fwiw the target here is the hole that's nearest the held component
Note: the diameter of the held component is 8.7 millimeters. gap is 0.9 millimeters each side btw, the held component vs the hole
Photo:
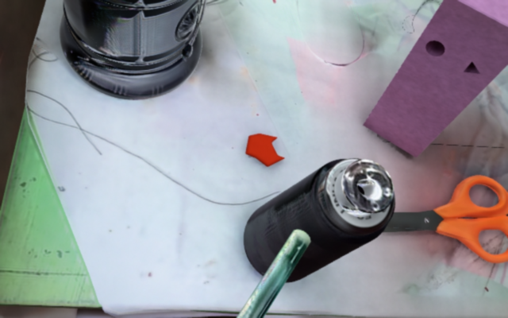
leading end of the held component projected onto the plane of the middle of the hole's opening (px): x=426, y=41
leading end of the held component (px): x=302, y=234
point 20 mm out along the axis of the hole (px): x=421, y=71
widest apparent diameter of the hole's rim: 20 px
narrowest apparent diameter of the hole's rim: 15 px
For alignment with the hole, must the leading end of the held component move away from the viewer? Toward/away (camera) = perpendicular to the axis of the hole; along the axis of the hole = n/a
yes
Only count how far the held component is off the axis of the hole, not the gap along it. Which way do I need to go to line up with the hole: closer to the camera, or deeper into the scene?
Deeper into the scene.
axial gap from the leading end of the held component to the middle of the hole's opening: 136.9 mm
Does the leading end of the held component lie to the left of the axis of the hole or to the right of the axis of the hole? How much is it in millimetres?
5.9 mm left
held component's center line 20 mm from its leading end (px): x=278, y=273
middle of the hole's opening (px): x=435, y=48
